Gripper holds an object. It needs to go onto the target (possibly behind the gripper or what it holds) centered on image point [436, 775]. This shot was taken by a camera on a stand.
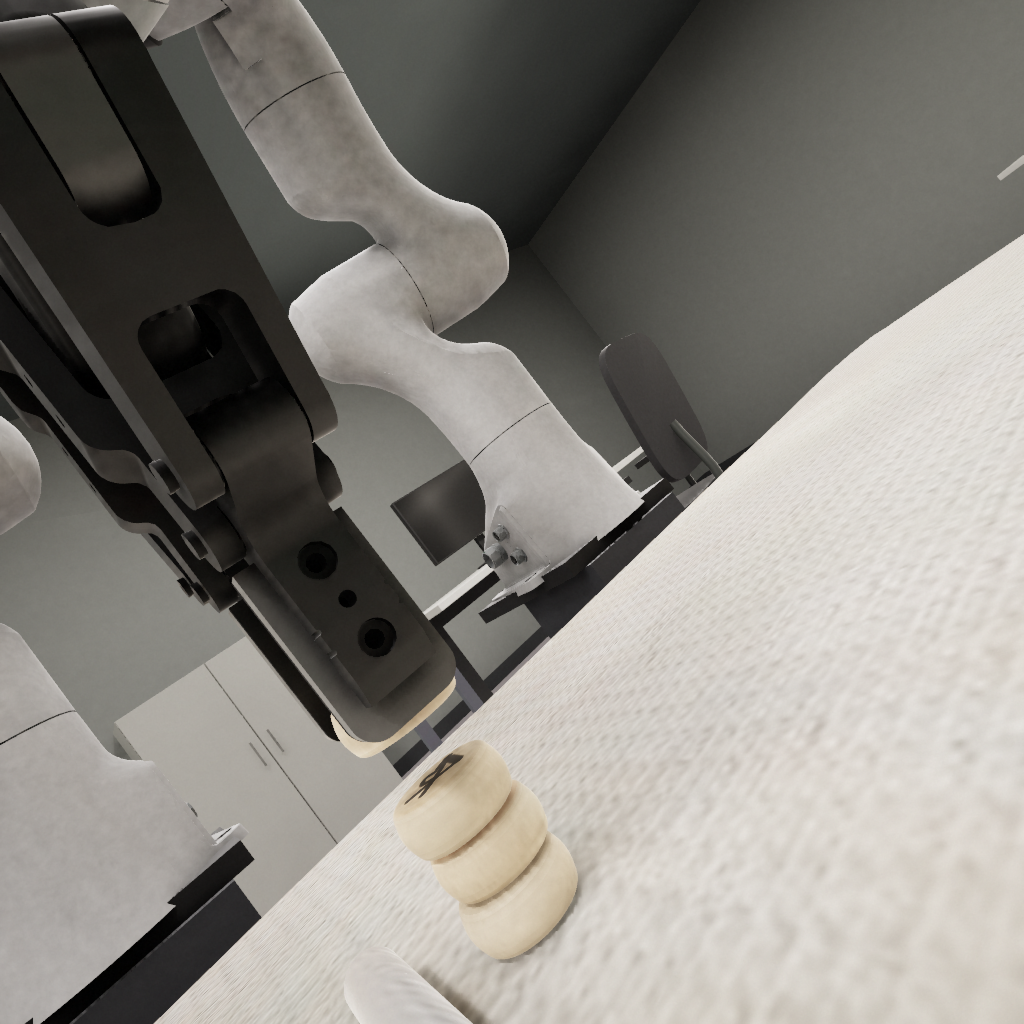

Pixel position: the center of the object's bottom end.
(410, 721)

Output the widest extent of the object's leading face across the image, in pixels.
125 px

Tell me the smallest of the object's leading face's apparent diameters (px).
16 px

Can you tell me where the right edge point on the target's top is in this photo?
(481, 736)

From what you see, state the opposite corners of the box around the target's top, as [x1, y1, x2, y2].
[390, 736, 481, 817]

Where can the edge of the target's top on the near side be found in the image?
(444, 786)

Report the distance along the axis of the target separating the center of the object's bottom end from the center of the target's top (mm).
13 mm

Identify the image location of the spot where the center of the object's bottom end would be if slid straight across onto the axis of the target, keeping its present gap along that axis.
(399, 726)

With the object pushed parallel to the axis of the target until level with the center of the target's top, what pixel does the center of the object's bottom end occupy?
(449, 772)

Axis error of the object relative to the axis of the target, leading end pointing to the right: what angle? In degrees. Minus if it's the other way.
-1

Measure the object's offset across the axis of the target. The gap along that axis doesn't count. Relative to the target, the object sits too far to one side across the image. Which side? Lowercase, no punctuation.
right

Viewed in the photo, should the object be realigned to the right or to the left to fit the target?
Left

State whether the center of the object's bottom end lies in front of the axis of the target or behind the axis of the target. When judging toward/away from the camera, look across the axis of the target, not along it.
In front
